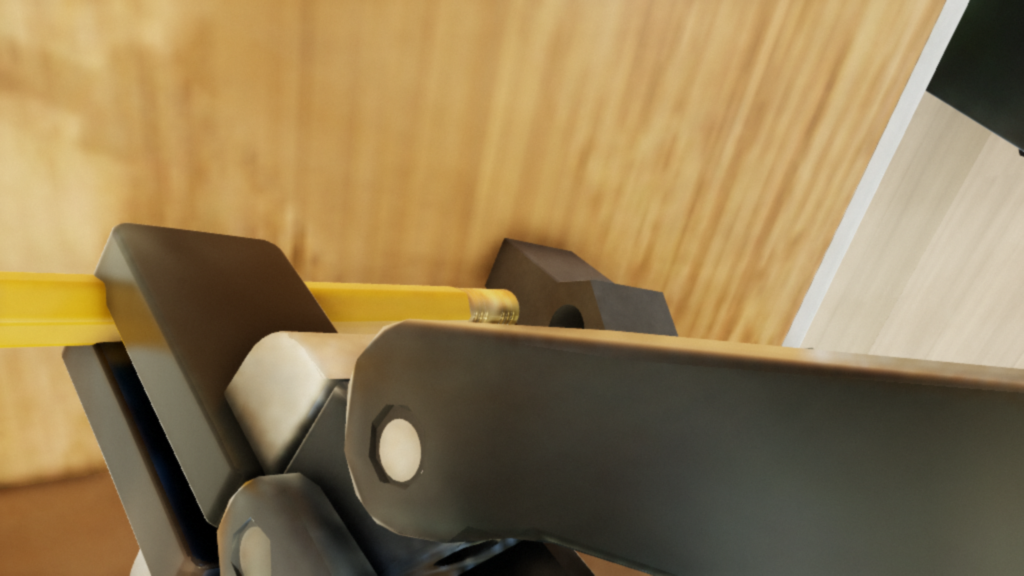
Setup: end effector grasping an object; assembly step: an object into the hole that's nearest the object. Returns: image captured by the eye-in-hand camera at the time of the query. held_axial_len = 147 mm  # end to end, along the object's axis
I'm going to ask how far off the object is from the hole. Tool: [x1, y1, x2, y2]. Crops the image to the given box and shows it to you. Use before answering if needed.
[260, 110, 610, 460]
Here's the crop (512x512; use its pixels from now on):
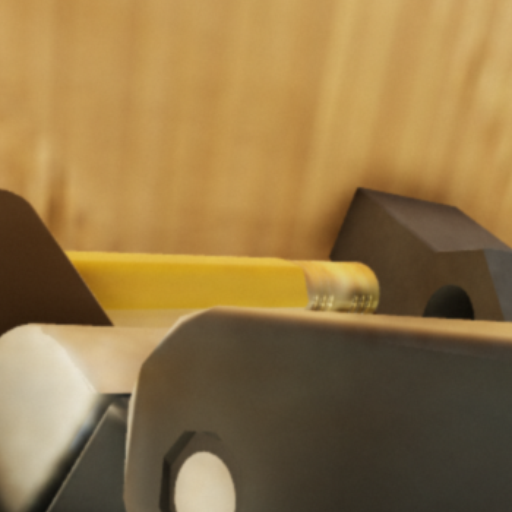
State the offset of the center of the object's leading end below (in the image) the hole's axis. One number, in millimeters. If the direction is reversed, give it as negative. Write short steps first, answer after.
Leading end at (356, 293), hole at (447, 327)
Gap along the axis ≈ 11.9 mm
Pushed straight in, it lands at (433, 305)
Its miss has a component of 20.6 px toward the top of the picture
Scale that way ≈ 8.04 px/mm
Offset = 20.6 / 8.04 = 2.6 mm
So: -2.6
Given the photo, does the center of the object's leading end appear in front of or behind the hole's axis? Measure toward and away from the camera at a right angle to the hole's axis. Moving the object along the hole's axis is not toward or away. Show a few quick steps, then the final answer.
Leading end at (356, 293), hole at (447, 327)
Gap along the axis ≈ 11.9 mm
Pushed straight in, it lands at (433, 305)
Its miss has a component of 17.0 px away from the viewer
Scale that way ≈ 4.99 px/mm
Offset = 17.0 / 4.99 = 3.4 mm
So: Behind
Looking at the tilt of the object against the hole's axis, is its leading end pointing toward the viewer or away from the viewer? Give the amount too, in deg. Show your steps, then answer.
If it were straight, the object would be seen about 56° from end-on
It's seen about 38° from end-on
Its back end leans 56 - 38 = 18° toward the viewer, so its leading end points away from the viewer
So: Away, 18°
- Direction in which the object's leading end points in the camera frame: [0.60, 0.02, 0.80]
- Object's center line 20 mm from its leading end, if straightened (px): (209, 272)
